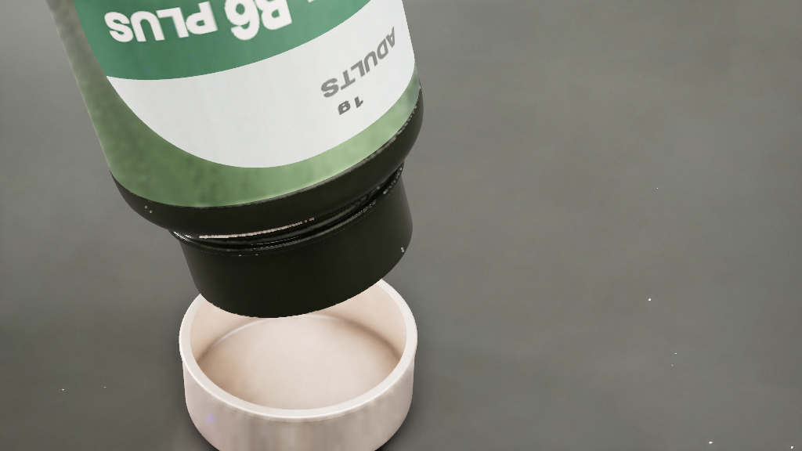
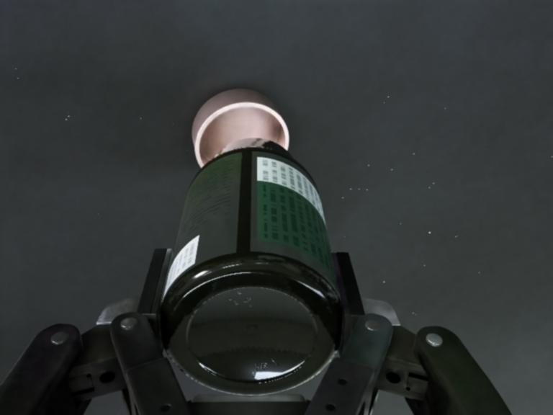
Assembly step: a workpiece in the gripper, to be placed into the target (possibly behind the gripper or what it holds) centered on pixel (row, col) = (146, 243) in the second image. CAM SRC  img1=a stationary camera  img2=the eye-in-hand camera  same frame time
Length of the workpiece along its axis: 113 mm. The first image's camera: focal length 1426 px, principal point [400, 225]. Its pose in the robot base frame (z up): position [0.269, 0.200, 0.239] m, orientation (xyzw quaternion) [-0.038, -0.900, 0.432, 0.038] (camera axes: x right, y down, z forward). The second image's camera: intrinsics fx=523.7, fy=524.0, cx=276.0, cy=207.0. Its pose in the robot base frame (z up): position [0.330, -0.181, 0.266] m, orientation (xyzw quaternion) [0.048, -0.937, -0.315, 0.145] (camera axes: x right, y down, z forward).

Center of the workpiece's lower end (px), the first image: [302, 246]
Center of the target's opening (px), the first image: [298, 332]
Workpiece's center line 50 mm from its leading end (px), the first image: [240, 39]
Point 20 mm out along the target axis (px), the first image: [298, 264]
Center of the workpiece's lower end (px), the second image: [253, 179]
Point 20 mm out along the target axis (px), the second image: [250, 165]
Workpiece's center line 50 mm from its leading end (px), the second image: [253, 233]
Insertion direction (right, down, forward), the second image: [-0.24, -0.60, 0.76]
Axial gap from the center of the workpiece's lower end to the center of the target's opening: 28 mm
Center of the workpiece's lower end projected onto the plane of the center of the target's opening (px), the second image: [243, 151]
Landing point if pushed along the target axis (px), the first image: [303, 342]
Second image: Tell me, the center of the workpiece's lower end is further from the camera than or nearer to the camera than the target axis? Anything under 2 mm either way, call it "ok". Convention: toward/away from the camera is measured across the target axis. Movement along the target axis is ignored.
Further
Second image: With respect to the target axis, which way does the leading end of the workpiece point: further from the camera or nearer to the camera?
Further
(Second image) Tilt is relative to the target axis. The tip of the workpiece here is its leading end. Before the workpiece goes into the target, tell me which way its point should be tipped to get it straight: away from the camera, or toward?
Toward
